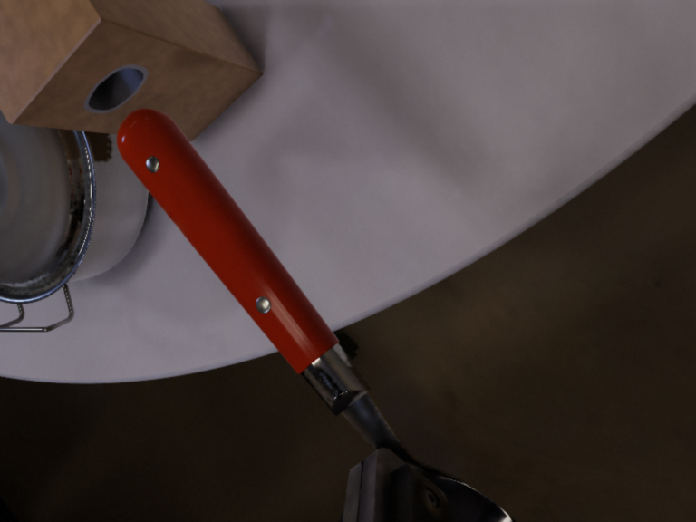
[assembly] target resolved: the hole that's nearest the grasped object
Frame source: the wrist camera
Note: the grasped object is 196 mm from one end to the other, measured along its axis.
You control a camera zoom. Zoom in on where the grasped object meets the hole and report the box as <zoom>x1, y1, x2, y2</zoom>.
<zoom>0, 0, 350, 350</zoom>
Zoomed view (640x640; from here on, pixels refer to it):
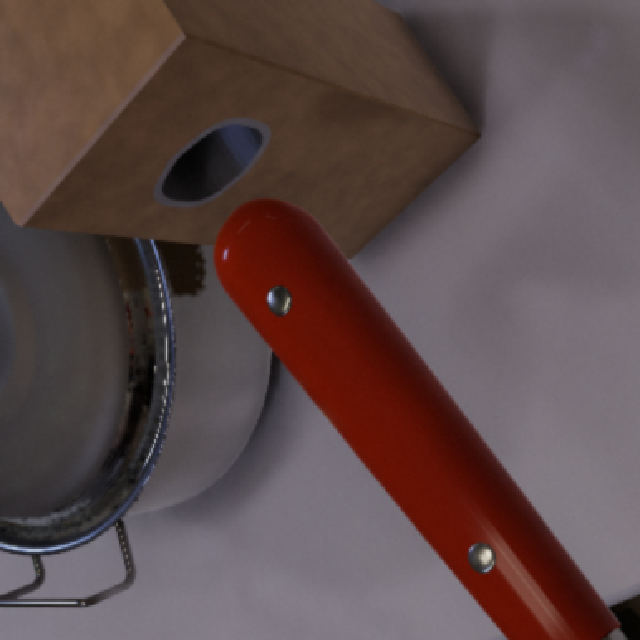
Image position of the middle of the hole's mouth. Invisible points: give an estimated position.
x=212, y=164
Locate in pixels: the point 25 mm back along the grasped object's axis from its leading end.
x=332, y=333
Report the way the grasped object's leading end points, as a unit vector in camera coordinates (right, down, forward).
[-0.63, -0.77, 0.13]
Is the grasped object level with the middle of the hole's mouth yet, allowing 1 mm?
no
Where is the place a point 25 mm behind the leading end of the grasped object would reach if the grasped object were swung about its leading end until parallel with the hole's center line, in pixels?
x=322, y=344
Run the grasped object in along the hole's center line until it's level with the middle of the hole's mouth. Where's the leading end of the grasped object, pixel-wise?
x=192, y=142
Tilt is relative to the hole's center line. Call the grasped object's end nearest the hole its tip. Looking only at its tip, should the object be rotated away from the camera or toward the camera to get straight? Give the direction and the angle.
Toward the camera, 3.2°
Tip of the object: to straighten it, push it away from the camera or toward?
Toward
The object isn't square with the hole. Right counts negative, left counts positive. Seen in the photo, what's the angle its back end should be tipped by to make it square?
5.0°
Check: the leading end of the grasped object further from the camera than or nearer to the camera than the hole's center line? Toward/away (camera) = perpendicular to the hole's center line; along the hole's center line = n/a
nearer
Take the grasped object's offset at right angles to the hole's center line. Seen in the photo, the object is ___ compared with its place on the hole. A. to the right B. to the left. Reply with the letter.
B
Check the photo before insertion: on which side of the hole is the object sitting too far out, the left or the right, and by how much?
The left, 1 mm
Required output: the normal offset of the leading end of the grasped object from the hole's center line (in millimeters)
8
